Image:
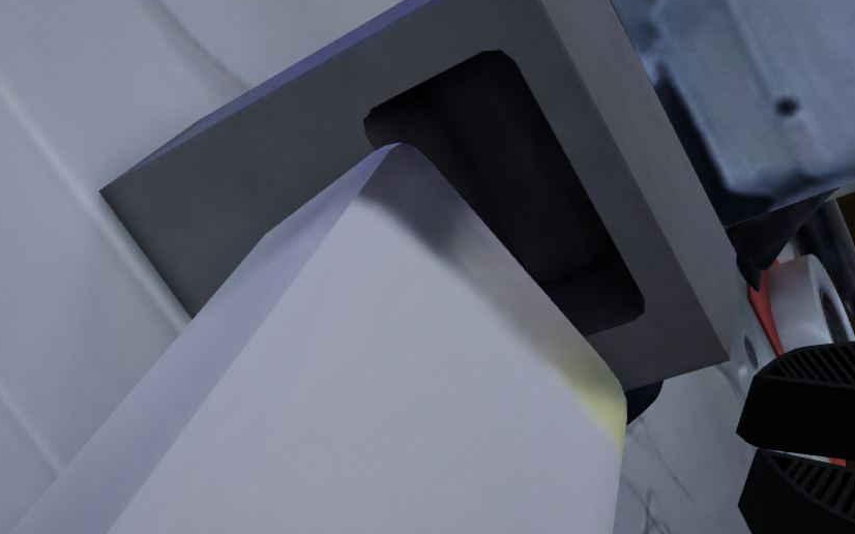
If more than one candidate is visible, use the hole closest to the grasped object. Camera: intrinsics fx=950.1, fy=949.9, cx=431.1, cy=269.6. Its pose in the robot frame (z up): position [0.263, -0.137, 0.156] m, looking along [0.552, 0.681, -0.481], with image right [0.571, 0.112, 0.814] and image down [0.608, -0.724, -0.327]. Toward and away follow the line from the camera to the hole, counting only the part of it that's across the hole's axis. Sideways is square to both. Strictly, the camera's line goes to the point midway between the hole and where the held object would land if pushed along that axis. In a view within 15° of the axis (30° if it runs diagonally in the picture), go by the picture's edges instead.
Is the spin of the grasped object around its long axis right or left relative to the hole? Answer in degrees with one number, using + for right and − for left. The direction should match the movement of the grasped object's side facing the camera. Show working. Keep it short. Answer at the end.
Across its leading end, its midline runs from x=348, y=186 to x=553, y=415
Matched to the hole, that would run from x=369, y=173 to x=532, y=424
So it's rolled about 10° left
Answer: -10

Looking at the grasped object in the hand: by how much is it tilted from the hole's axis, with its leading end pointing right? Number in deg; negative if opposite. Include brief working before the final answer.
Leading end at x=455, y=306
30 mm back along its center line: x=406, y=421
If it were straight, that would be at x=396, y=417
The difference has a component of 11.0 px right
At about 7.24 px/mm, that's 11.0 / 7.24 = 1.5 mm
Its rear end leans asin(1.5 / 30) = 3° that way, so its leading end points left
Answer: -3

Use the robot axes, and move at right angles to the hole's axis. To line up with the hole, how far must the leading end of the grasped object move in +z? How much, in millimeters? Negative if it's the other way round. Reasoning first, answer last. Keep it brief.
Move right ≈ 0.3 mm, along [0.77, -0.27, 0.59]
Move away from the camera ≈ -0.4 mm, along [0.55, -0.19, -0.81]
z: 0.3 × 0.59 + -0.4 × -0.81 = 0.5 mm
Answer: 0.5

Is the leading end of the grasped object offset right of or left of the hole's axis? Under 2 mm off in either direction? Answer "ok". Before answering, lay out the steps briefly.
Leading end at x=455, y=306, hole at x=504, y=216
Gap along the axis ≈ 33.4 mm
Pushed straight in, it lands at x=502, y=217
Its miss has a component of 1.4 px left
Scale that way ≈ 5.18 px/mm
Offset = 1.4 / 5.18 = 0.3 mm
Answer: ok

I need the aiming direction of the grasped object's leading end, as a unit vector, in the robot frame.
[0.29, 0.96, -0.04]

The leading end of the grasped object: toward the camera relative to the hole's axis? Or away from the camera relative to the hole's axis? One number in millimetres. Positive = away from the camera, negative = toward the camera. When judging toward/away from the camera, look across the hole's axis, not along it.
0.4

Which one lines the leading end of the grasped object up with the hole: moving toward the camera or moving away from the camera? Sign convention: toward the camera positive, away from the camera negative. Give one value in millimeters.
0.4

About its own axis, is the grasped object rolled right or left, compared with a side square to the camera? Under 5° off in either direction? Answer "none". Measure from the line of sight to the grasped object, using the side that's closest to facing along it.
right
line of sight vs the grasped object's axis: 35°
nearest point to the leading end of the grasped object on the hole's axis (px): x=457, y=305
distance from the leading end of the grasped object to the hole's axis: 0.4 mm
